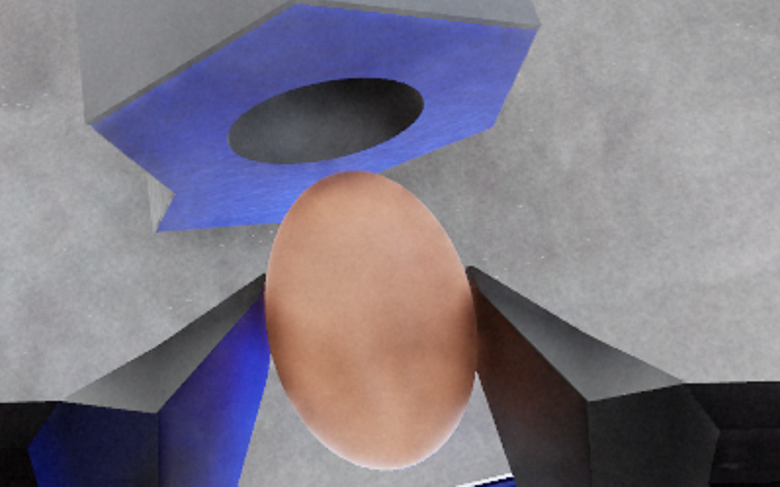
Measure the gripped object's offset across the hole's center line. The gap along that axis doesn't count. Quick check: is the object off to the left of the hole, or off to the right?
It's off to the right.
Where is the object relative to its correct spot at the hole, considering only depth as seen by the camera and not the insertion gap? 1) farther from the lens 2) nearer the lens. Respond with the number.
2
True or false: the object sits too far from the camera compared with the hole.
False
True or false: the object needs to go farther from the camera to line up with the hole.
True
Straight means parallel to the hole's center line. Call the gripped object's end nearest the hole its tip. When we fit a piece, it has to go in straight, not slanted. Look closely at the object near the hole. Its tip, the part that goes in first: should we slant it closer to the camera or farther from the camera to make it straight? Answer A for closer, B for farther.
A
